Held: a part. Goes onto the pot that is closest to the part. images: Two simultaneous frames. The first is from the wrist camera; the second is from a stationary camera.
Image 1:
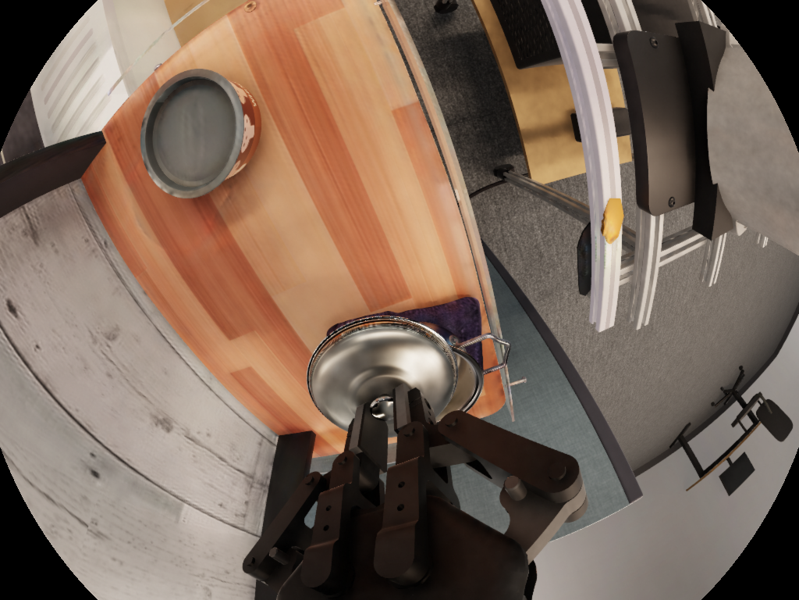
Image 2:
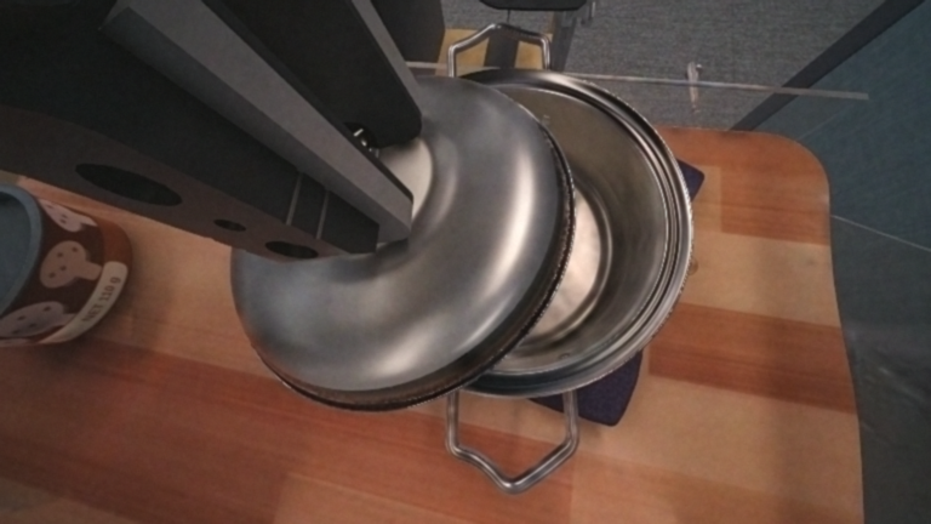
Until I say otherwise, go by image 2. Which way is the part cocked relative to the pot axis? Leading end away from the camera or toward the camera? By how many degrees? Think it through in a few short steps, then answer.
Leading end at [388, 214]
10 mm back along its center line: [367, 192]
If it were straight, that would be at [372, 197]
The difference has a component of 6.6 px away from the camera
At about 3.94 px/mm, that's 6.6 / 3.94 = 1.7 mm
Its rear end leans asin(1.7 / 10) = 10° that way, so its leading end points toward the camera
=> Toward, 10°
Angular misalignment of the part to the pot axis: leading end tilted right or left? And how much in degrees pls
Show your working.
Leading end at [388, 214]
10 mm back along its center line: [367, 192]
If it were straight, that would be at [372, 197]
The difference has a component of 4.0 px left
At about 4.44 px/mm, that's 4.0 / 4.44 = 0.9 mm
Its rear end leans asin(0.9 / 10) = 5° that way, so its leading end points right
=> Right, 5°
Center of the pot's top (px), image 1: [412, 393]
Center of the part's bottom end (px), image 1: [383, 384]
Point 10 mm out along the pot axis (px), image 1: [413, 405]
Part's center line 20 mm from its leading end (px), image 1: [385, 407]
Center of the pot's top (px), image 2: [504, 212]
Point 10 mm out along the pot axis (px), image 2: [506, 197]
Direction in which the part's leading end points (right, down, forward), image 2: [0.23, 0.35, 0.91]
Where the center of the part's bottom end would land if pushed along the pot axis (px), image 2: [401, 229]
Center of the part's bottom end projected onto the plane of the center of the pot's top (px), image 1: [382, 371]
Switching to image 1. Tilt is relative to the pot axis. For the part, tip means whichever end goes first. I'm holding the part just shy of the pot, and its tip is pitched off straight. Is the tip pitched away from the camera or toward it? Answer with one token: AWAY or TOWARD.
AWAY
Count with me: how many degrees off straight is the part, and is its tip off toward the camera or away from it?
11 degrees, away from the camera.
